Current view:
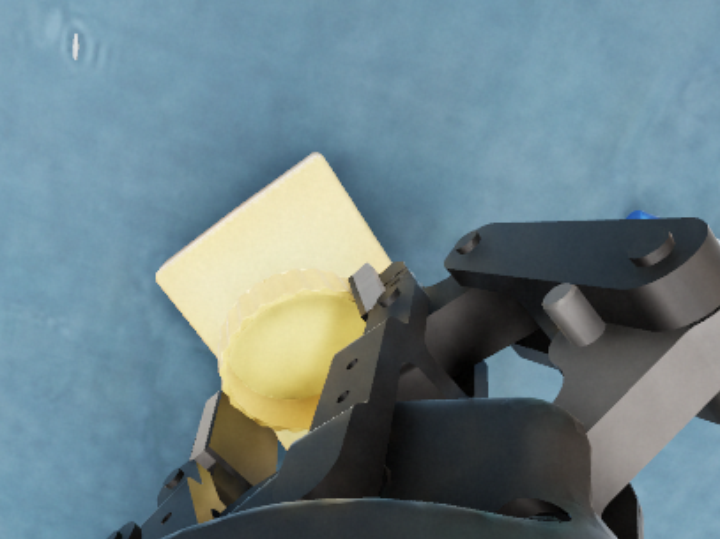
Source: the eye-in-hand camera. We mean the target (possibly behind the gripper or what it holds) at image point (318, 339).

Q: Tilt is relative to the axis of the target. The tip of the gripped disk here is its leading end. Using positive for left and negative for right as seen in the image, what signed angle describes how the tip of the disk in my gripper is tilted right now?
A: 10.7°

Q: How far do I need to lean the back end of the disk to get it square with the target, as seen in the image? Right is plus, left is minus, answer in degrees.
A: -10.7°

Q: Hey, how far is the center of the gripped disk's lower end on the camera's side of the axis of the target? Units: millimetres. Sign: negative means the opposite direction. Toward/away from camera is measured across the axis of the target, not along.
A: 12.6

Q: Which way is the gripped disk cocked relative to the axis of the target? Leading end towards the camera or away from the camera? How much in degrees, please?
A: Towards, 15.6 deg

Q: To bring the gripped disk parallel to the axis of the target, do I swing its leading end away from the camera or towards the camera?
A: Away

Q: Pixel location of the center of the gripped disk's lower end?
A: [298, 338]

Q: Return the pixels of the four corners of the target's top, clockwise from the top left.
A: [142, 282], [318, 150], [481, 390], [318, 493]

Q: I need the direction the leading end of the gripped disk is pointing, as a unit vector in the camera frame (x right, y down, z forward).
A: [-0.22, -0.58, 0.79]

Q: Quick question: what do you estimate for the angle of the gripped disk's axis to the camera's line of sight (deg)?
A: 34.8 deg

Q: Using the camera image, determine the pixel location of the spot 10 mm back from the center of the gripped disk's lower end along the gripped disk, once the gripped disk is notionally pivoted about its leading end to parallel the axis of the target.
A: [298, 350]

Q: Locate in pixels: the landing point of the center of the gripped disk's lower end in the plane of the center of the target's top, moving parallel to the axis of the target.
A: [298, 304]
